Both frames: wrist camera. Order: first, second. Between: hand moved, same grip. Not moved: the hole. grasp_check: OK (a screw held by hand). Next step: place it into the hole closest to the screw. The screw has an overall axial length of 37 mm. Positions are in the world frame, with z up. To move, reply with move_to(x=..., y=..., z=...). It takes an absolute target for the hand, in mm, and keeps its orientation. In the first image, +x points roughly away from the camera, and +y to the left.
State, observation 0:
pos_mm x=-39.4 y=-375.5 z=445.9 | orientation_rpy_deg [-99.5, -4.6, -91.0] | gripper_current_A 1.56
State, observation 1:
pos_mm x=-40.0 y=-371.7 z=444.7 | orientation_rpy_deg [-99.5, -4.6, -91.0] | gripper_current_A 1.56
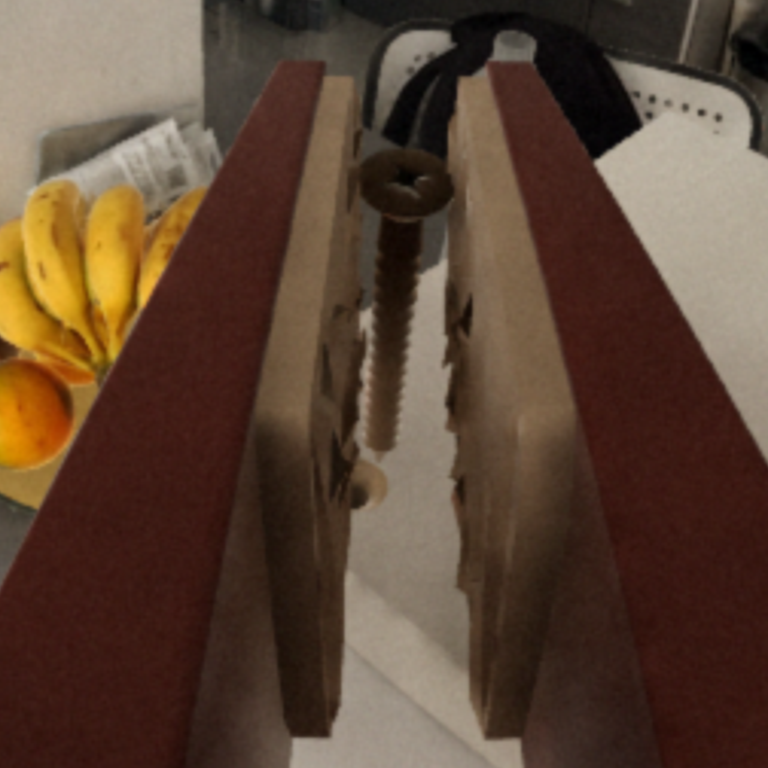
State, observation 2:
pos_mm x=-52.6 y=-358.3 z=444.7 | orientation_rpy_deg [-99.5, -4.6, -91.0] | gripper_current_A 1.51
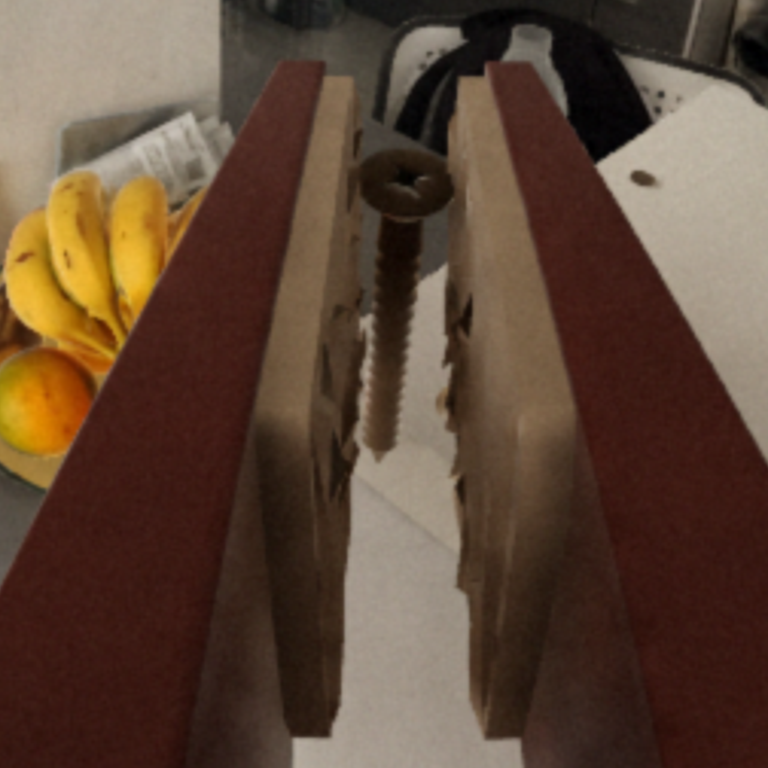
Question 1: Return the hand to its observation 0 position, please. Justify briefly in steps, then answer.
Now at x=-52.6 y=-358.3 z=444.7
Move by x=13.2 y=-17.2 z=1.2
x: -52.6 + 13.2 = -39.4
y: -358.3 - 17.2 = -375.5
z: 444.7 + 1.2 = 445.9
So: move_to(x=-39.4, y=-375.5, z=445.9)
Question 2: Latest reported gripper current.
1.51 A
